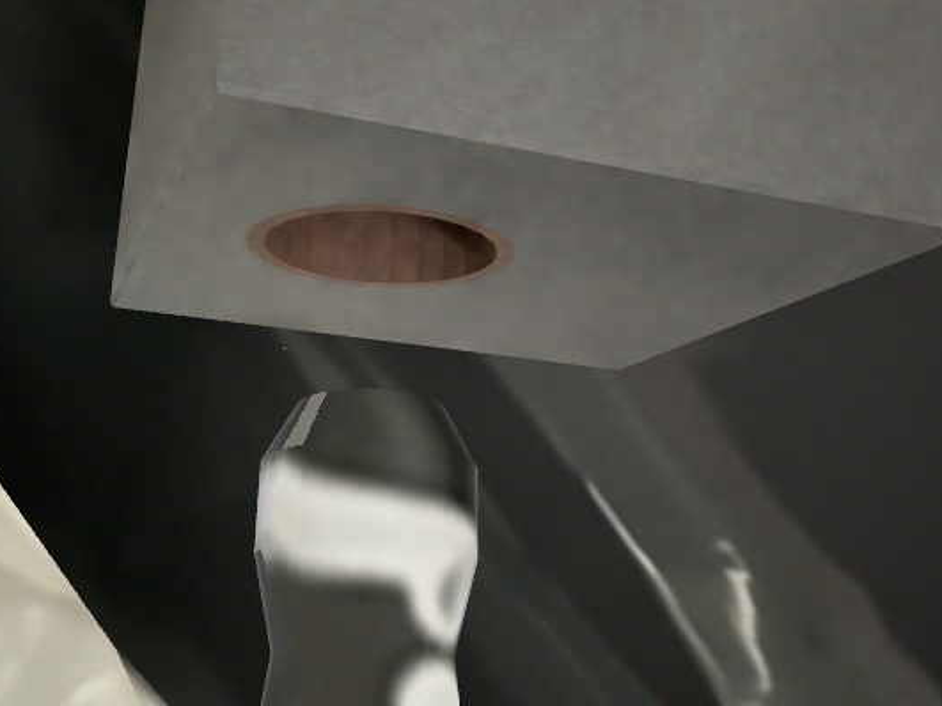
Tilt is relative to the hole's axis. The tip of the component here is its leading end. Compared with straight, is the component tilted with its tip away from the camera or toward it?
It's tilted with its tip away from the camera.

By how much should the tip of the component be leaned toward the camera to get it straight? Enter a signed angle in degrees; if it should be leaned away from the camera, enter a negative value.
6°

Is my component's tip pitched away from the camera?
Yes.

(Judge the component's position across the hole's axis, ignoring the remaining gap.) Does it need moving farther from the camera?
No.
